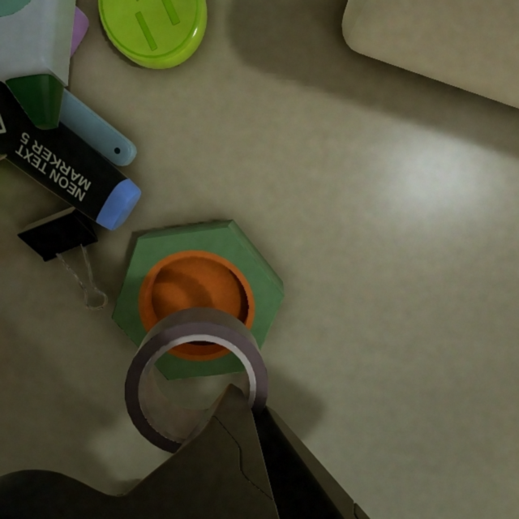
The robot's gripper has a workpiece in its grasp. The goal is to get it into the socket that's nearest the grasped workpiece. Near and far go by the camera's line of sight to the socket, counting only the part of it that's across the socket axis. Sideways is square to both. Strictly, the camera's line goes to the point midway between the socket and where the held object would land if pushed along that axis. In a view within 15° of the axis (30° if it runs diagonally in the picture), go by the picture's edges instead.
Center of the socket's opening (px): [196, 307]
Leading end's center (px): [199, 367]
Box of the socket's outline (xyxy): [144, 256, 248, 355]
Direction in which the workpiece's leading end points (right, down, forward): [-0.13, -0.12, 0.98]
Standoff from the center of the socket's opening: 37.5 mm
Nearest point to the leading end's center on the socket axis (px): [171, 352]
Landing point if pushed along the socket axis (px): [217, 319]
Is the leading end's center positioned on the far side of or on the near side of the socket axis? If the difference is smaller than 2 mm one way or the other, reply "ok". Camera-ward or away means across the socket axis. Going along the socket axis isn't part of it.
ok
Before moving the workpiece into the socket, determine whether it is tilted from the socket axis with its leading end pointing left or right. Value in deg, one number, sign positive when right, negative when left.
-6
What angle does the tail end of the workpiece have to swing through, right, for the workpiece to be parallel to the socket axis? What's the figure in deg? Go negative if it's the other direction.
-6
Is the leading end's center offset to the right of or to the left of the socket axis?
Right
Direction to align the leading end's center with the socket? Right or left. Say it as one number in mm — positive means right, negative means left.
-9.4
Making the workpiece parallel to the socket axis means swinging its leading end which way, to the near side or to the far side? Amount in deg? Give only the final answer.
Near side, 9°
